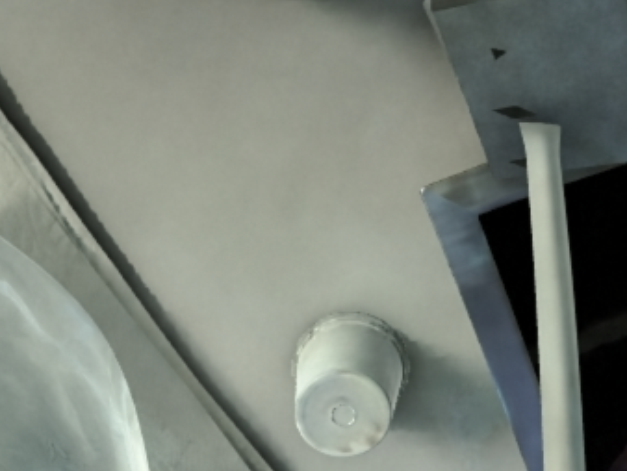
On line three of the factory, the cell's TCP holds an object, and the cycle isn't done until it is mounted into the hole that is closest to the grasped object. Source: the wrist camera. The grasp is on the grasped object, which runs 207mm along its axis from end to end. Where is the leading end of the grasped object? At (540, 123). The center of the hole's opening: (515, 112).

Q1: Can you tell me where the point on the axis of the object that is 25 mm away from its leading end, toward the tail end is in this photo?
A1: (546, 183)
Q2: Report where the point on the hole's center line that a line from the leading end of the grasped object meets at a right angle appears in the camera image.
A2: (516, 125)
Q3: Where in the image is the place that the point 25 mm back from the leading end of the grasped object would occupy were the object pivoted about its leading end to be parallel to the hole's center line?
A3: (547, 183)
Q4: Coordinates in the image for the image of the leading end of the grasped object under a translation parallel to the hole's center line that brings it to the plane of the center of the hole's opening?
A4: (538, 110)
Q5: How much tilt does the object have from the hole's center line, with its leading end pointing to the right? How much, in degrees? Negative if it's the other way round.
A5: 1
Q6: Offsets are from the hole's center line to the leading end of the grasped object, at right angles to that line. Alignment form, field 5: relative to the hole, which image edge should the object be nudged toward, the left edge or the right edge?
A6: Left edge
